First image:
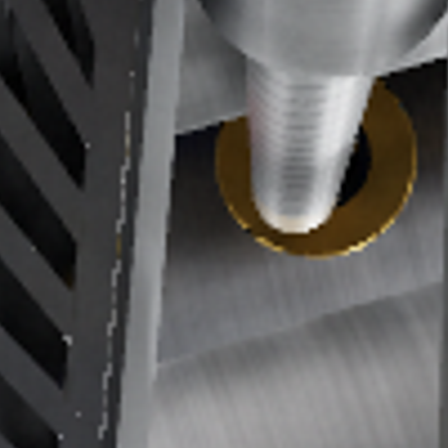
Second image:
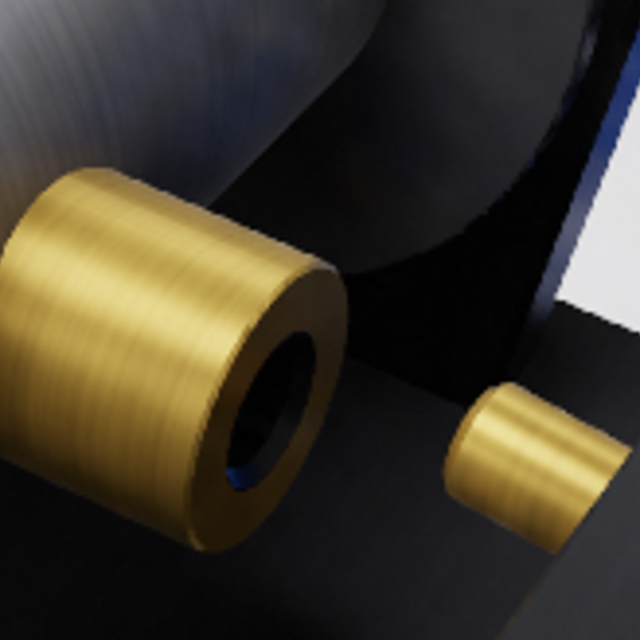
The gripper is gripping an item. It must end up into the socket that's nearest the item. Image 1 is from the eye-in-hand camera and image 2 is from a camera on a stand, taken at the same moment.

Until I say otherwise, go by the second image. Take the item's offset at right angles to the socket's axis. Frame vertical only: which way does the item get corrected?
Toward the bottom
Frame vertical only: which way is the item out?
Toward the top
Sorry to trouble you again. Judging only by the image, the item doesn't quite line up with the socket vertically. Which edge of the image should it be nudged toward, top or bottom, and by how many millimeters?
Bottom, 3.9 mm
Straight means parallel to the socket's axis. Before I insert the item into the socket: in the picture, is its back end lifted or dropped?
Dropped
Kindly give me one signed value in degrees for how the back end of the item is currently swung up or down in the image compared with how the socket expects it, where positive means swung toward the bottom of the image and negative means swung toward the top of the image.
+4.3°
